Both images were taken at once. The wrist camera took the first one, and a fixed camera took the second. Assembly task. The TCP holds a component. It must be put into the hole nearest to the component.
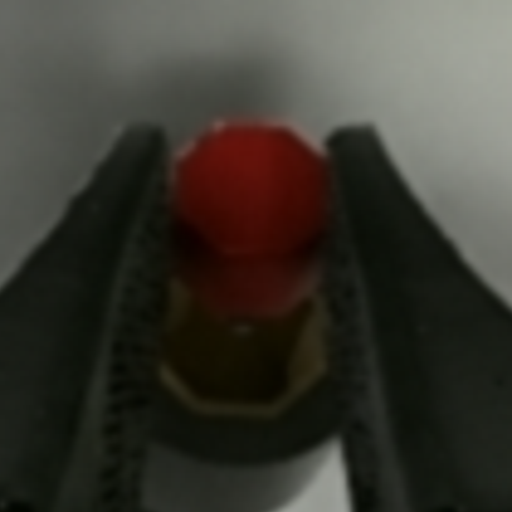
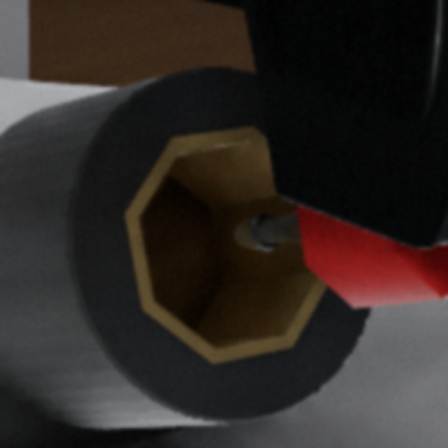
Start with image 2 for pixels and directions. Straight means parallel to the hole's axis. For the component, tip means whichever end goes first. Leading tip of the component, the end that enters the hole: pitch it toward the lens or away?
Away
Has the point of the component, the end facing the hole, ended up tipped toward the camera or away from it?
Toward the camera
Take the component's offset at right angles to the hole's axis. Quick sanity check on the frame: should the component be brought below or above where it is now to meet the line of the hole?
Below
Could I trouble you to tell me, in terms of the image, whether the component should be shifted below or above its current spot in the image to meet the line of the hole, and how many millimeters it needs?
Below, 0.8 mm
